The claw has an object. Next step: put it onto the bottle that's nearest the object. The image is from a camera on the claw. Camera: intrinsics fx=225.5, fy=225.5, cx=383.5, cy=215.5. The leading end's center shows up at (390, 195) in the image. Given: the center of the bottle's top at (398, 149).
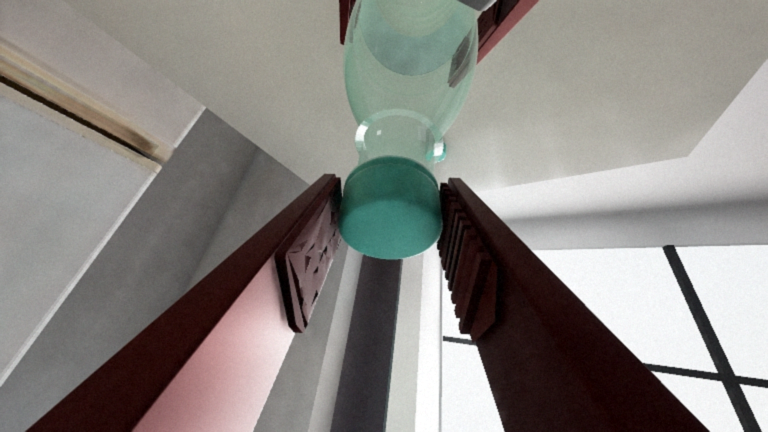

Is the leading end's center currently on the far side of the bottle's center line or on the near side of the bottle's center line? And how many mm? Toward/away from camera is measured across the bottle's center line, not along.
far side, 2.3 mm

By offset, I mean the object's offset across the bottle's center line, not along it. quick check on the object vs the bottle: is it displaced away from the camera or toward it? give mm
away from the camera, 2.3 mm

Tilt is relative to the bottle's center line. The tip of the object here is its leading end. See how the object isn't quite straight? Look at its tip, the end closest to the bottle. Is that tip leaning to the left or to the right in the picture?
Left

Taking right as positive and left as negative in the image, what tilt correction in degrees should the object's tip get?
3.5°

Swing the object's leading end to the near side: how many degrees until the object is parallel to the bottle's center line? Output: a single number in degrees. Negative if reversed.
+15.4

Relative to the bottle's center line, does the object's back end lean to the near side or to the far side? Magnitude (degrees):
near side, 15.4 deg

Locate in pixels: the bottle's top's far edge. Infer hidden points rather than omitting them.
(394, 175)

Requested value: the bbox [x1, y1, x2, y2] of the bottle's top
[355, 111, 443, 175]

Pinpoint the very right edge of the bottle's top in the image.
(442, 154)

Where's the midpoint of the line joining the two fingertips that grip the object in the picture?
(390, 206)

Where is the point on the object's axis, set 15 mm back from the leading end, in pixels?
(389, 228)

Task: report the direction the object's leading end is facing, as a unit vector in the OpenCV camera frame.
[0.05, -0.75, 0.66]

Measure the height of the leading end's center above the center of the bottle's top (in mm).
19.6 mm

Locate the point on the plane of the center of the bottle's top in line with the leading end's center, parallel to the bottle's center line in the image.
(396, 153)

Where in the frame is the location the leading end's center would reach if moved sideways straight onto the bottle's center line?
(392, 192)

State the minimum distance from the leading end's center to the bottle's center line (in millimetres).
2.4 mm
